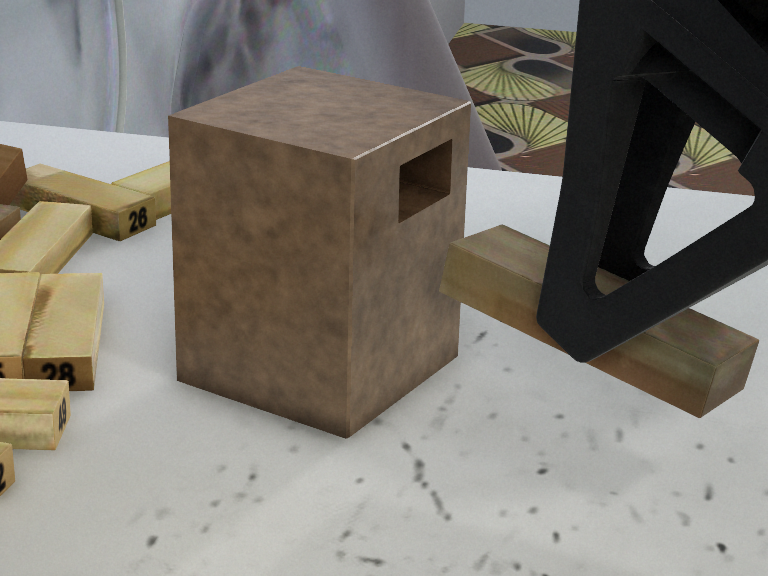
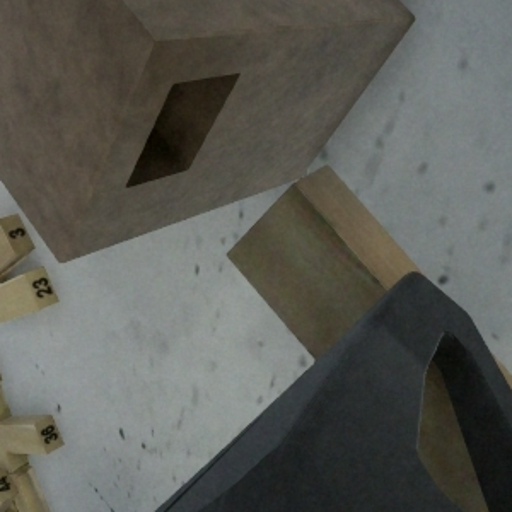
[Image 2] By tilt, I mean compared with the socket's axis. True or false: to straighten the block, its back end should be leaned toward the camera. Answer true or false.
true
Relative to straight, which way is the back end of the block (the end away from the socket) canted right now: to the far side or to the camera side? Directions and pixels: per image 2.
Far side
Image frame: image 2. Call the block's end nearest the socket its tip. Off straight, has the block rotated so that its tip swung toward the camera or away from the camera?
Toward the camera
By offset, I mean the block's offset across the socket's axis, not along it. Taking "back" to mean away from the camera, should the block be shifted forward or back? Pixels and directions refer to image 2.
forward
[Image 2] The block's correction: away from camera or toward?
Toward the camera.
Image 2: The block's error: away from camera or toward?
Away from the camera.
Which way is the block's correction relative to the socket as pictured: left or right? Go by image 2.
Left
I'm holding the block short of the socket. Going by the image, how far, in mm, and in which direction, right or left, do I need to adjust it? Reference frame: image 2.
4.2 mm, left
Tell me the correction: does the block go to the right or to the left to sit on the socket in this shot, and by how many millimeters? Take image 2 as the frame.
To the left, 4.2 millimeters
